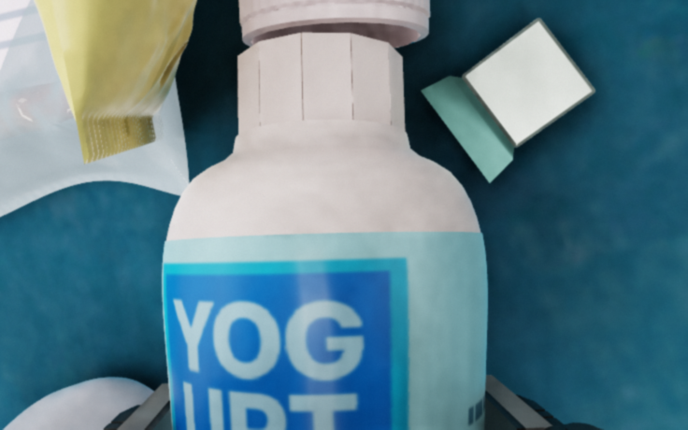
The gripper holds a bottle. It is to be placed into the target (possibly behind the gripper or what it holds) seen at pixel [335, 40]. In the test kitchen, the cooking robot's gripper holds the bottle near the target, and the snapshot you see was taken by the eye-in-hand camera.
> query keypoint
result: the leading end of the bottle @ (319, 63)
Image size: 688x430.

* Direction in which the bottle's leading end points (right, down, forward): [-0.03, -1.00, 0.09]
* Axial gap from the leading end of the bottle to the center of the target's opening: 5 mm
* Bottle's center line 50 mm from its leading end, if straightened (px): (328, 286)
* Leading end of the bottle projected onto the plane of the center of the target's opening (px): (318, 38)
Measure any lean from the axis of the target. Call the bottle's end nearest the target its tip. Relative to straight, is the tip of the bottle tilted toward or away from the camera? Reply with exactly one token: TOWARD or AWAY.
AWAY
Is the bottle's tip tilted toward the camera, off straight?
No.
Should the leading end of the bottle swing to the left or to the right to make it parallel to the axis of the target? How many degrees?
Left, 1 degree
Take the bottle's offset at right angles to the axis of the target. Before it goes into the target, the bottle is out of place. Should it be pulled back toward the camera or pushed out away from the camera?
Pushed out
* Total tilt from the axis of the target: 11 degrees
